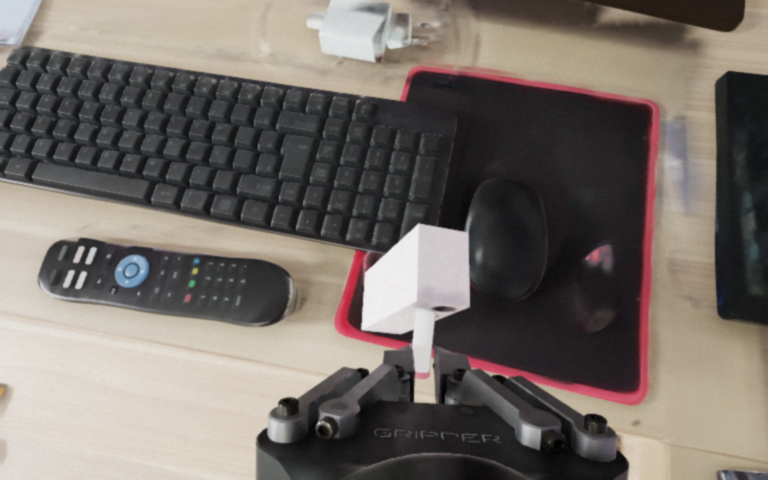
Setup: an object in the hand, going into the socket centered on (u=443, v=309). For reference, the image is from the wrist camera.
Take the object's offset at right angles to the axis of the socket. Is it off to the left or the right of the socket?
left

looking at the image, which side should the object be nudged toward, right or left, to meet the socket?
right

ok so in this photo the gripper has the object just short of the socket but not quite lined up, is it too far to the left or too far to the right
too far to the left

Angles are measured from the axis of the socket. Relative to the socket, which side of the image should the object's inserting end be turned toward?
Left

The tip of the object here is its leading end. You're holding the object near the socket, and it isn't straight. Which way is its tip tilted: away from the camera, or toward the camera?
toward

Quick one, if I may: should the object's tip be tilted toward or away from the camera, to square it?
Away
